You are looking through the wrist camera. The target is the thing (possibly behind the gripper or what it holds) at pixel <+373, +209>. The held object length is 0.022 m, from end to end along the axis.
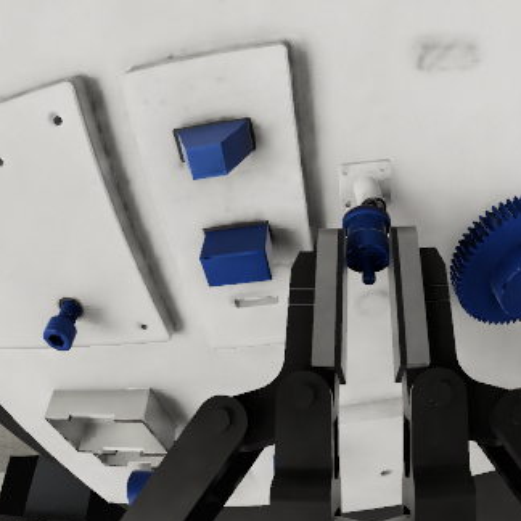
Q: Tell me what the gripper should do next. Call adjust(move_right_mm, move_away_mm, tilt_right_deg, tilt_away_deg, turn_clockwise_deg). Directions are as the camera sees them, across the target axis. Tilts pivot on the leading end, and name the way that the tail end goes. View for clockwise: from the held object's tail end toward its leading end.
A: adjust(3.0, 0.0, 10, -13, 0)
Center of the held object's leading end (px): [366, 220]
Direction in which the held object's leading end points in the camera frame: [-0.01, -0.78, 0.62]
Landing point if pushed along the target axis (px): [364, 212]
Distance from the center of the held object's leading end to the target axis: 3.0 mm
